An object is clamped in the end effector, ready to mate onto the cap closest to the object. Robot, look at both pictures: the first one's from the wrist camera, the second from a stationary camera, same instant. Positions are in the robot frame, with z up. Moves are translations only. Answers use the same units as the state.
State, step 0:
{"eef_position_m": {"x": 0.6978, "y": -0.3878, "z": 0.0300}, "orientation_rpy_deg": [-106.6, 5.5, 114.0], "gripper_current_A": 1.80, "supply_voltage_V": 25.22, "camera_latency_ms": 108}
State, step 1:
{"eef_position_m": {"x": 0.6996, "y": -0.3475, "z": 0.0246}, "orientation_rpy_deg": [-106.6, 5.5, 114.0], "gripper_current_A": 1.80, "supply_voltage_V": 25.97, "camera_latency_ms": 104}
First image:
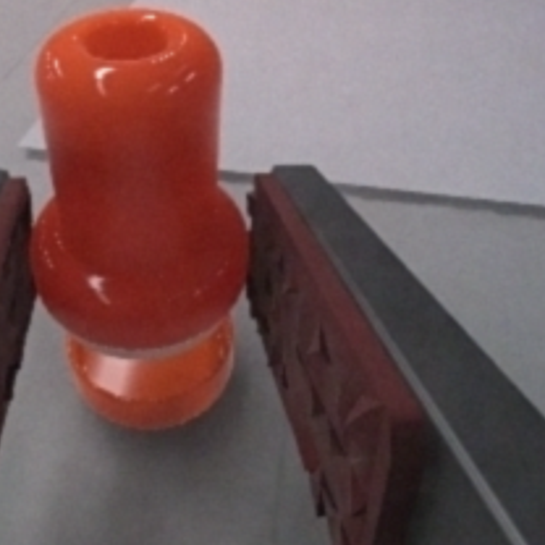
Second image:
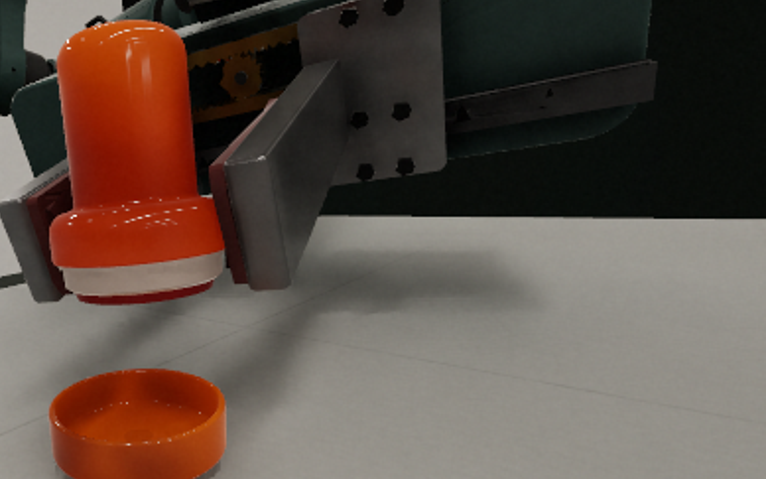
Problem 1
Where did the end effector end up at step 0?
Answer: {"x": 0.6978, "y": -0.3878, "z": 0.0300}

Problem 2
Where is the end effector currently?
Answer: {"x": 0.6996, "y": -0.3475, "z": 0.0246}
